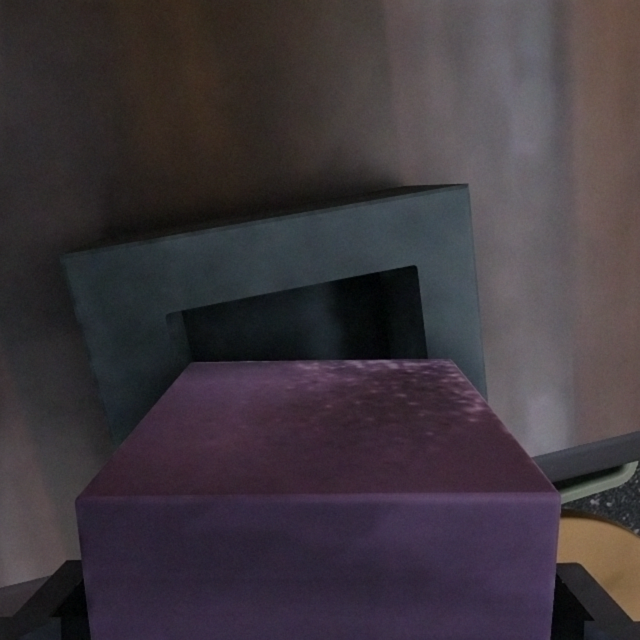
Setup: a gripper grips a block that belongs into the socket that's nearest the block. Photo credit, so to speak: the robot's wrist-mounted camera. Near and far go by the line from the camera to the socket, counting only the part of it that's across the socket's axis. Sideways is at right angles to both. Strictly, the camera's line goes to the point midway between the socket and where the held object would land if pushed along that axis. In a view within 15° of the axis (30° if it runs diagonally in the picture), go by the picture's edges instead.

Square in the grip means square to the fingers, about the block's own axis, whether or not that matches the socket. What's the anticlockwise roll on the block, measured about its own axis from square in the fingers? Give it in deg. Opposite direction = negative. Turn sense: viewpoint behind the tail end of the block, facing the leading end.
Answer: 0.8
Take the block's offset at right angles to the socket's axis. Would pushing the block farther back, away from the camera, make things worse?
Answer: Yes
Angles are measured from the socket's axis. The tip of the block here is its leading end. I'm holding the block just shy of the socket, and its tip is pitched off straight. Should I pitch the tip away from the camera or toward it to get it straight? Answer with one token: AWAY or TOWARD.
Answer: TOWARD
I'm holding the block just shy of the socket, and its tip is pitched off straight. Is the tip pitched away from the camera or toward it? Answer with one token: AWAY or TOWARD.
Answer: AWAY
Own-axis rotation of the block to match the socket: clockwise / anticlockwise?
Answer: anticlockwise
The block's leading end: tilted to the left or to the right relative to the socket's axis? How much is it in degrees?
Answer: 10.1 degrees right
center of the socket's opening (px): (315, 407)
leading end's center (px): (322, 480)
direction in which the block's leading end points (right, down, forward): [0.01, -0.21, 0.98]
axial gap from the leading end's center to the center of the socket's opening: 8.5 mm
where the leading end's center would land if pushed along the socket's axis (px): (314, 460)
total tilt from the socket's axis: 11.2 degrees
